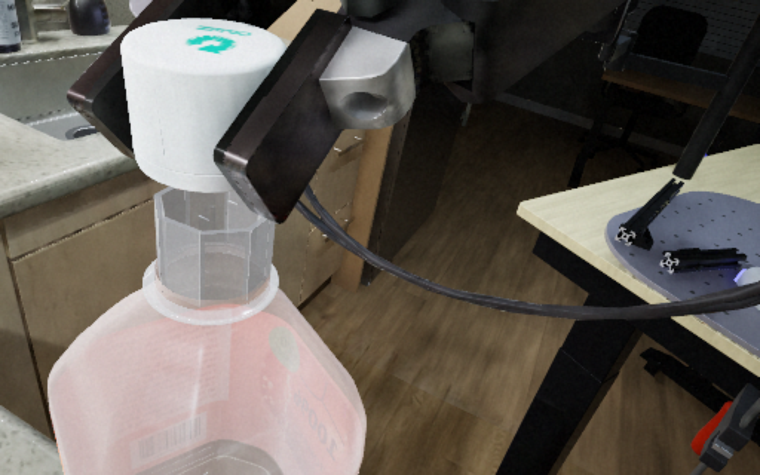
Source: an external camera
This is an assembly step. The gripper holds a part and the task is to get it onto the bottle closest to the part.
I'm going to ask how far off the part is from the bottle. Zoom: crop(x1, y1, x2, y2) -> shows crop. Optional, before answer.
crop(100, 0, 380, 280)
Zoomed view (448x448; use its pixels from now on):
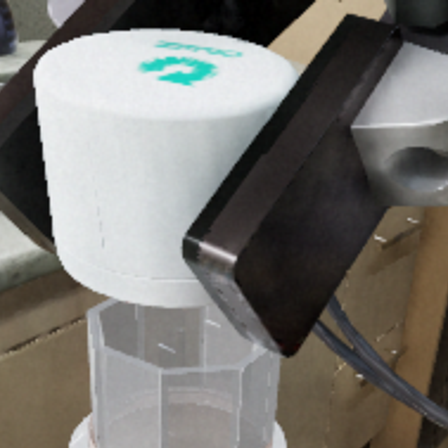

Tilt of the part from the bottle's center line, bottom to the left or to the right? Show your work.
Bottom at (189, 242)
20 mm back along its center line: (176, 94)
If it were straight, that would be at (193, 91)
The difference has a component of 17.3 px to the left
At about 8.75 px/mm, that's 17.3 / 8.75 = 2.0 mm
Its upper end leans asin(2.0 / 20) = 6° that way, so its bottom points to the right
Final answer: Right

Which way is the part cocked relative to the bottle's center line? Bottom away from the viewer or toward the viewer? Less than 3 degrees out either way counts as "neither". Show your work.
If it were straight, the part would be seen about 66° from end-on
It's seen about 61° from end-on
Its upper end leans 66 - 61 = 5° toward the viewer, so its bottom points away from the viewer
Final answer: Away
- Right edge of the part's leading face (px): (311, 240)
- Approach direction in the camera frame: [-0.19, 0.83, 0.52]
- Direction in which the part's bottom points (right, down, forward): [-0.12, 0.78, 0.62]

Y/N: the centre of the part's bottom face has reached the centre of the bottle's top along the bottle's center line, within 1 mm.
No
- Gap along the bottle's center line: 12.8 mm
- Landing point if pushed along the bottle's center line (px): (188, 324)
